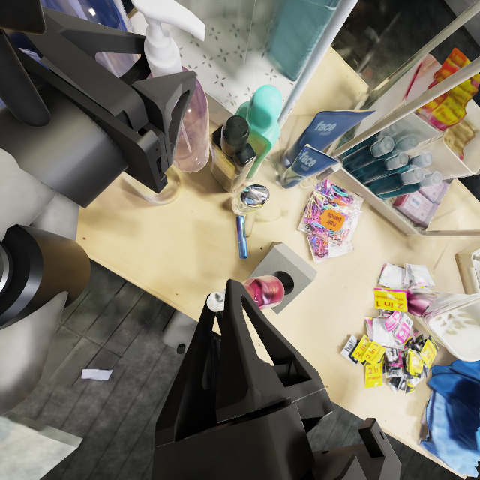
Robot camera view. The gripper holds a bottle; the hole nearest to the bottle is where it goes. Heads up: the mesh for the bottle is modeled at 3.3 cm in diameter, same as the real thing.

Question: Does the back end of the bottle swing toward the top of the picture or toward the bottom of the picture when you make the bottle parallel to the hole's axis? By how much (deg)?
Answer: Down, 11 degrees
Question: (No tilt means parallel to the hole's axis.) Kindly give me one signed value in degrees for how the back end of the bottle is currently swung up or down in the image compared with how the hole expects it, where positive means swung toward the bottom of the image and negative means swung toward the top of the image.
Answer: -11°
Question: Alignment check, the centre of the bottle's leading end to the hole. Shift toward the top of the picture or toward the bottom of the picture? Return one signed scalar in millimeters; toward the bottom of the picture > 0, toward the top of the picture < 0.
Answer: 9.0
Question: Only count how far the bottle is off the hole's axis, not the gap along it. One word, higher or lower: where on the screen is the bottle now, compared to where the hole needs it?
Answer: higher
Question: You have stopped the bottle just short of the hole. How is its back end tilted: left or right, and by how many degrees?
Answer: Left, 9°
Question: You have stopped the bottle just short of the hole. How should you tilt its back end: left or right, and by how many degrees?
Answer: Right, 9°
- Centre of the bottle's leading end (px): (272, 290)
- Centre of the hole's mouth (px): (281, 283)
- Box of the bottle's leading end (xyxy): [260, 276, 285, 304]
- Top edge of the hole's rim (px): (281, 270)
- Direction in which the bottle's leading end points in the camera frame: [0.63, 0.13, 0.76]
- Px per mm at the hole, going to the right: 0.7
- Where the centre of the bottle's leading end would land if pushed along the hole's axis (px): (285, 277)
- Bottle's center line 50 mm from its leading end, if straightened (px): (252, 309)
